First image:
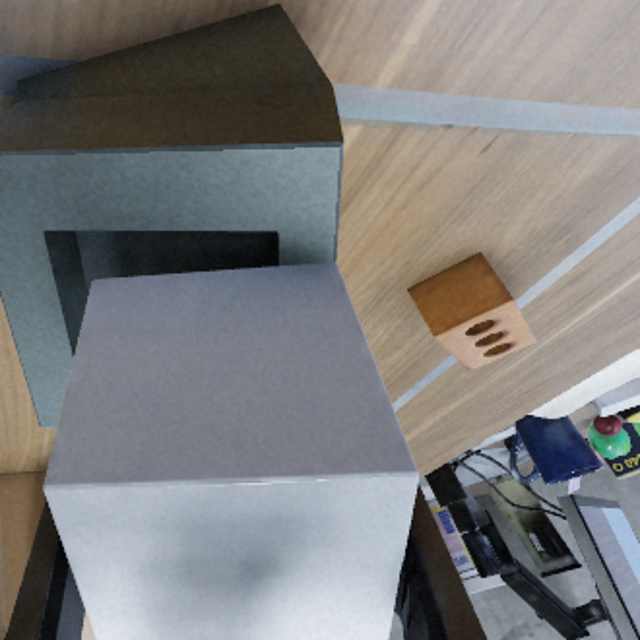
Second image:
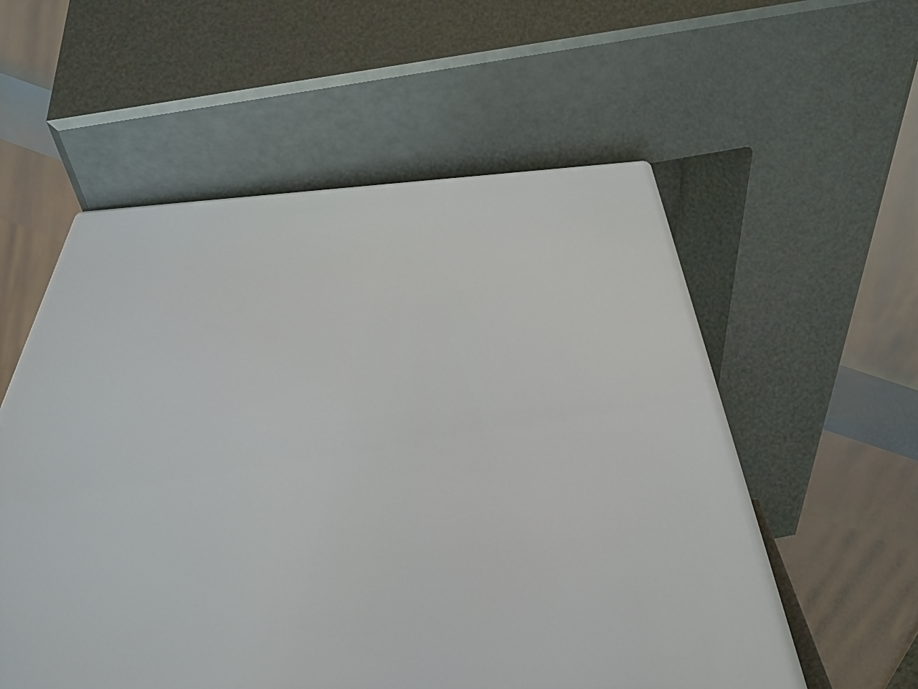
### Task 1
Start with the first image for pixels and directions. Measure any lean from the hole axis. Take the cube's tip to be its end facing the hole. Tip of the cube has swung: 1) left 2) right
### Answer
1

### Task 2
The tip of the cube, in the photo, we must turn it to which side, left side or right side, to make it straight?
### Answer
right

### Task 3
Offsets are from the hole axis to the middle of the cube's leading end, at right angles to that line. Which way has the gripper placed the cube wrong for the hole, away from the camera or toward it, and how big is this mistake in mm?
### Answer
Away from the camera, 4.2 mm.

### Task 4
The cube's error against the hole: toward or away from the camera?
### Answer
Away

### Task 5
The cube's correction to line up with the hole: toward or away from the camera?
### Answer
Toward

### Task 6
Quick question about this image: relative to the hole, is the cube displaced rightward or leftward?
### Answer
It's displaced rightward.

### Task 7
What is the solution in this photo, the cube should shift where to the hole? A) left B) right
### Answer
A

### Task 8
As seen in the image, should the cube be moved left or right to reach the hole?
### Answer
Left
